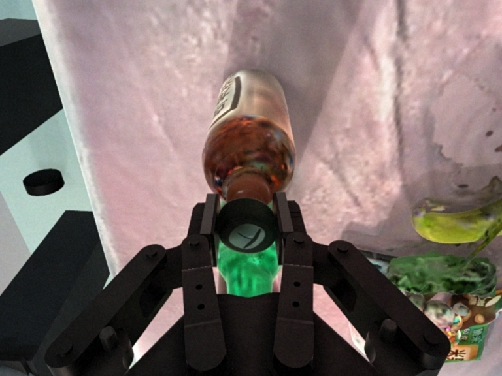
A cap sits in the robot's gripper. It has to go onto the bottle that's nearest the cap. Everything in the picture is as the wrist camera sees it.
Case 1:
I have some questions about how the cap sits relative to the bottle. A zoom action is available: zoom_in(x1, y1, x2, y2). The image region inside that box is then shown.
zoom_in(200, 150, 300, 250)
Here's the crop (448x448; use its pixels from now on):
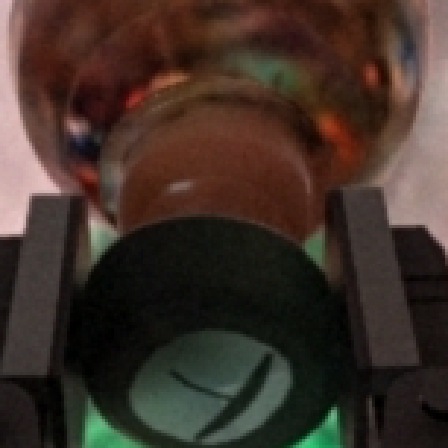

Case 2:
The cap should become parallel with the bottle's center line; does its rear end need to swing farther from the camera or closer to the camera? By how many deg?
7° closer

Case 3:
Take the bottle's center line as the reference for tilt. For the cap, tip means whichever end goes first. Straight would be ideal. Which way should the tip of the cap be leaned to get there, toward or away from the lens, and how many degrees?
Away from the lens, 7°

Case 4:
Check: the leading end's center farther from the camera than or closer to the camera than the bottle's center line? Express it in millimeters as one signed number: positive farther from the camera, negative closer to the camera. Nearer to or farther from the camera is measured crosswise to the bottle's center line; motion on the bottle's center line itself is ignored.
-0.1

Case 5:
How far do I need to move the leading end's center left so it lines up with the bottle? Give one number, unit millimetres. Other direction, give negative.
-0.5

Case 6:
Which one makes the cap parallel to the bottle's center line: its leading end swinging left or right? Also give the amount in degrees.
1° right
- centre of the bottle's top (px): [213, 242]
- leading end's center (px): [208, 295]
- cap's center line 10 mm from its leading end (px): [208, 353]
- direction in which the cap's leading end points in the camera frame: [-0.02, -0.64, 0.77]

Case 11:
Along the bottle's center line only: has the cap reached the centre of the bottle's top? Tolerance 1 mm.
no
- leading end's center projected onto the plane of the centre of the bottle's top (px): [209, 241]
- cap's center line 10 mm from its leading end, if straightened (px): [206, 346]
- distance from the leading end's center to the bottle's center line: 0.5 mm
